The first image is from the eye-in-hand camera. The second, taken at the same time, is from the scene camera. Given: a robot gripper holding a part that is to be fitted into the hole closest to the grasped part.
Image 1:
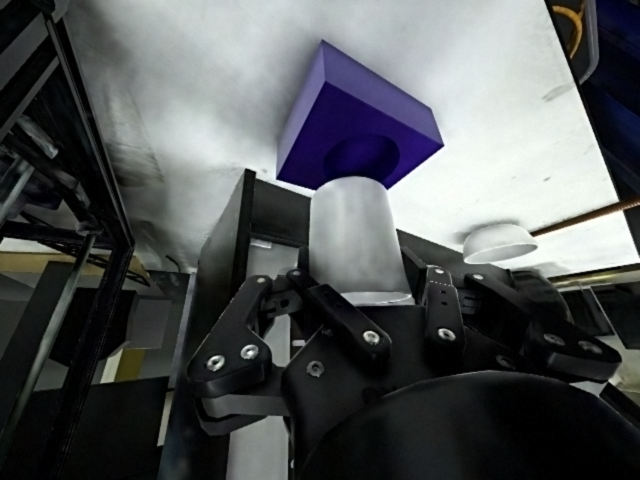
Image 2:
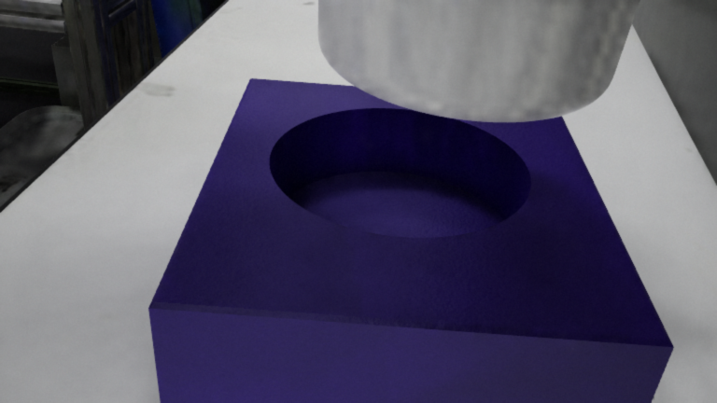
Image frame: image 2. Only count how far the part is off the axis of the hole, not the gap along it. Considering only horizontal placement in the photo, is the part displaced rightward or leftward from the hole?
It's displaced rightward.
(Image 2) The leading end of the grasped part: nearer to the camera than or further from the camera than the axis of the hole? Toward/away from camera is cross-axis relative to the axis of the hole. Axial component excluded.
Nearer
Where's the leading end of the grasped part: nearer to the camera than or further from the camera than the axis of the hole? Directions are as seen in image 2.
Nearer
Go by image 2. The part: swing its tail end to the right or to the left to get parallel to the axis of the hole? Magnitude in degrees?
1° left
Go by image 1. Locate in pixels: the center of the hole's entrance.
(360, 165)
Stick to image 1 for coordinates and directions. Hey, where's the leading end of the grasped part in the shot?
(348, 198)
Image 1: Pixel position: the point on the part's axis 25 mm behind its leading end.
(350, 225)
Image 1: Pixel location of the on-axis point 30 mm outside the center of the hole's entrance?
(364, 194)
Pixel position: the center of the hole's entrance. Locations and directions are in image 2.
(400, 162)
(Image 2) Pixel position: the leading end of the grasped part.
(460, 66)
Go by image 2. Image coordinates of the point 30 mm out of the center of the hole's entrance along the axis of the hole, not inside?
(412, 49)
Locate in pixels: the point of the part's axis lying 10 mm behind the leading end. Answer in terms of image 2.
(467, 22)
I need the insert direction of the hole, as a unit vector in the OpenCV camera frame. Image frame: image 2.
[-0.06, 0.84, 0.53]
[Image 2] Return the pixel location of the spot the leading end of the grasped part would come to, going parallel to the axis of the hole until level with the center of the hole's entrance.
(442, 183)
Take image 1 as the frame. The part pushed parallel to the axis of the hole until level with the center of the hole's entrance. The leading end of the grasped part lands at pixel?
(345, 170)
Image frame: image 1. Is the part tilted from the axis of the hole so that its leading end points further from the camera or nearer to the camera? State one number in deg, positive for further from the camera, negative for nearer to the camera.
-1
